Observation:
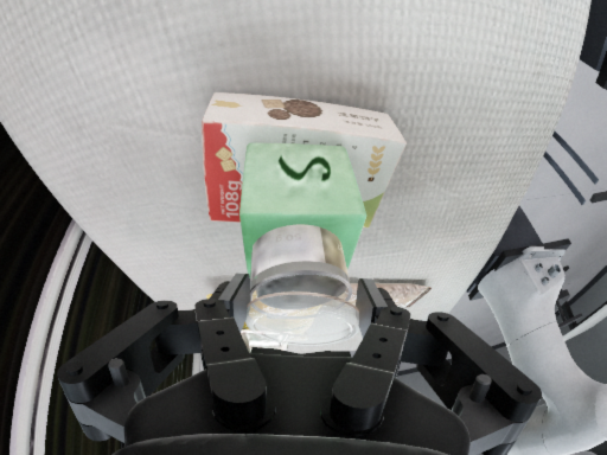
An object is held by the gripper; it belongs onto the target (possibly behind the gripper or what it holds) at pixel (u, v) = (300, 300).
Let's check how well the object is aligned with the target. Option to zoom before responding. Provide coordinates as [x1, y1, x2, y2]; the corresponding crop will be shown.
[190, 220, 400, 430]
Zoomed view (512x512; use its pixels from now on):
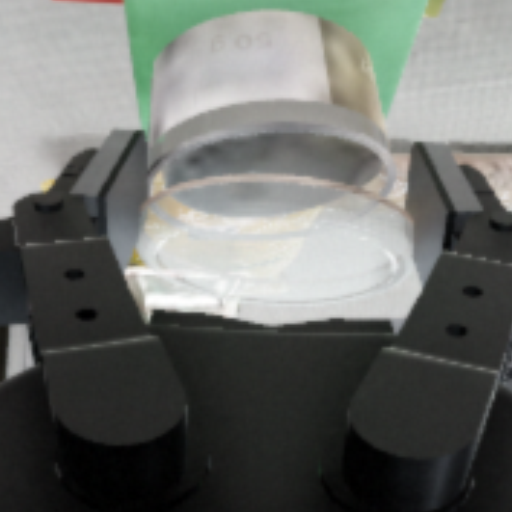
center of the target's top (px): [270, 194]
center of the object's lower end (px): [277, 236]
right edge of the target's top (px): [397, 182]
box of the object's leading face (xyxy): [136, 173, 418, 280]
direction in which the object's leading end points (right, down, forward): [0.05, -0.77, 0.63]
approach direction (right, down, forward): [-0.08, -0.76, 0.64]
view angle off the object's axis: 68.2 degrees
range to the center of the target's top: 17.0 cm

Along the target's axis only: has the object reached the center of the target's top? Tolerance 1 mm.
no
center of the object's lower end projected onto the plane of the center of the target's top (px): [273, 194]

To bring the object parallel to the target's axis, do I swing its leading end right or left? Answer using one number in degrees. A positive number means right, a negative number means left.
-7.8

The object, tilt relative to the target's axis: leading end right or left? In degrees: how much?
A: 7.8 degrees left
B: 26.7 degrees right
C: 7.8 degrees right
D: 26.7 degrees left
C

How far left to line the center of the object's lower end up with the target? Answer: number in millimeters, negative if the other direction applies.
0.6
